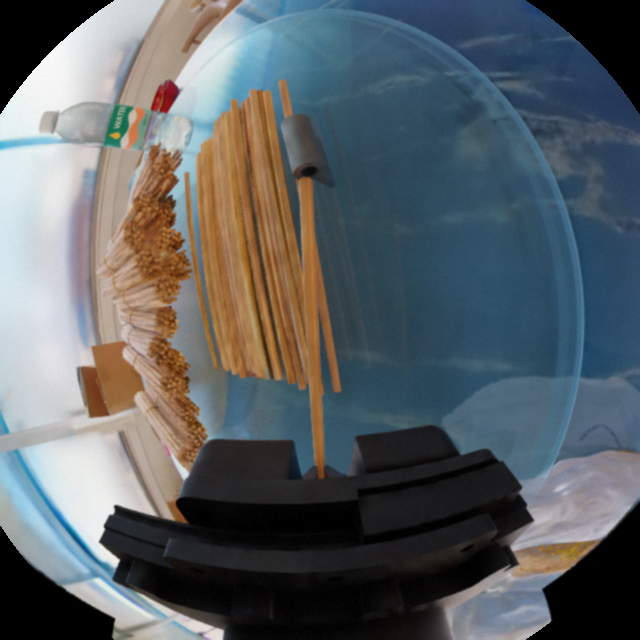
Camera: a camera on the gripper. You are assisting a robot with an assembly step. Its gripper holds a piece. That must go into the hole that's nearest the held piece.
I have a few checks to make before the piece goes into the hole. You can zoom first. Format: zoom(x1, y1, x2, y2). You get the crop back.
zoom(260, 120, 360, 220)
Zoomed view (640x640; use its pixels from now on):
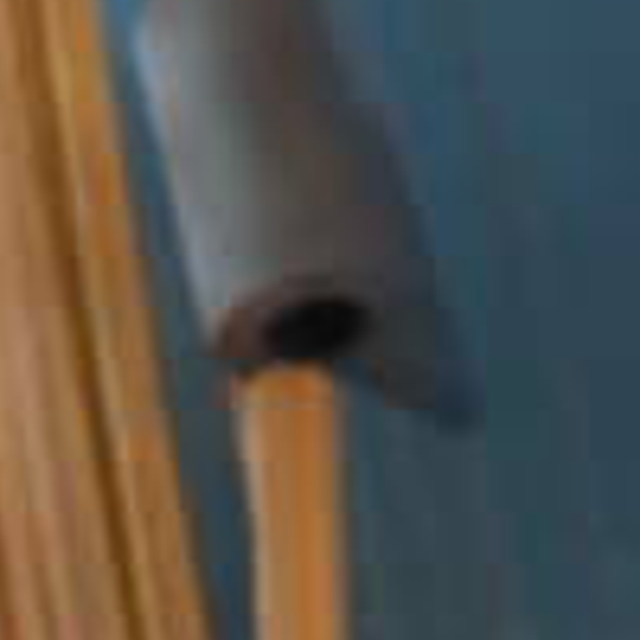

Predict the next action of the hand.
Tilt the piece's rear end 11° right and 5° toward the camera, pivoting on its leading end. Shift the piece 3.0 mm right and 2.0 mm toward the camera. Then push it straight in.
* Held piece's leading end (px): (292, 381)
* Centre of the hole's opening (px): (315, 330)
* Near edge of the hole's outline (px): (308, 300)
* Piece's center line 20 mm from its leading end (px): (301, 594)
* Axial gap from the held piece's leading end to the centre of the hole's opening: 3.4 mm
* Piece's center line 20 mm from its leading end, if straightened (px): (344, 578)
